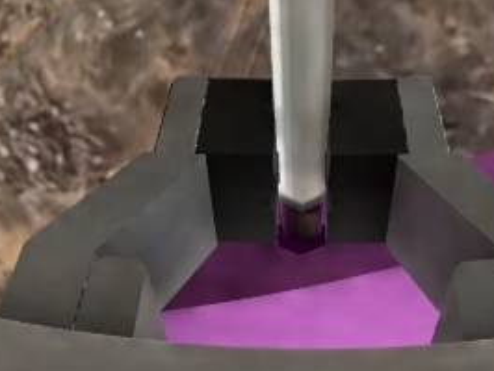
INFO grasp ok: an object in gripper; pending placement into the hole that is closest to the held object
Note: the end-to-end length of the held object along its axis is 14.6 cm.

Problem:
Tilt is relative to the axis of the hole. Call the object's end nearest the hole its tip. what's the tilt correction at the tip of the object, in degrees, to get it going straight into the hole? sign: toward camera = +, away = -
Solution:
+17°
